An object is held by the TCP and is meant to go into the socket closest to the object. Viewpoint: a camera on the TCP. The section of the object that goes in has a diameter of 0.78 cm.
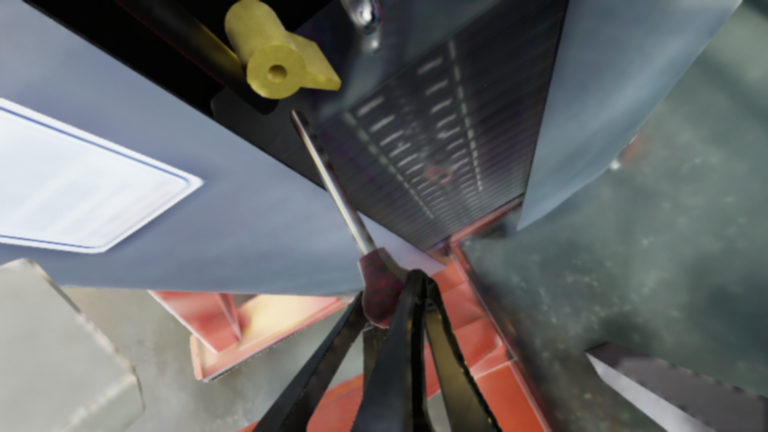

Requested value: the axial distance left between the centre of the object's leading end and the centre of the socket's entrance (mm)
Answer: 32

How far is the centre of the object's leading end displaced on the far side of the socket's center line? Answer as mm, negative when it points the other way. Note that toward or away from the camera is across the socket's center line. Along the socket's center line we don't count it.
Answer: 1

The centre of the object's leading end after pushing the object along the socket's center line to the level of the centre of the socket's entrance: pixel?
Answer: (275, 76)

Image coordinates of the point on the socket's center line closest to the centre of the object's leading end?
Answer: (295, 108)

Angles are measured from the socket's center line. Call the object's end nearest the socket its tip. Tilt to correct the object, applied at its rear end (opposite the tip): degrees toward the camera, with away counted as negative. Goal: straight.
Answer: 8°

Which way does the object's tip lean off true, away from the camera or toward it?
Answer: Toward

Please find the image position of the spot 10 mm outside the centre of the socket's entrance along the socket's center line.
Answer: (283, 84)

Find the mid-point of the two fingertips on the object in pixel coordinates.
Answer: (395, 287)

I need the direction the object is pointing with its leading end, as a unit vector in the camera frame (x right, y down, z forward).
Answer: [-0.48, -0.83, 0.28]

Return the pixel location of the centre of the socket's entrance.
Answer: (277, 73)

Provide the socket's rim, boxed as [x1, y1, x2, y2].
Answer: [267, 64, 287, 82]

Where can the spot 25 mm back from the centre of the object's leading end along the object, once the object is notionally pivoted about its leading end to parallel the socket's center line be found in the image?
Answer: (310, 143)

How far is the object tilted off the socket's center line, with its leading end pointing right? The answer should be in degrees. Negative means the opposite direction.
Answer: -1
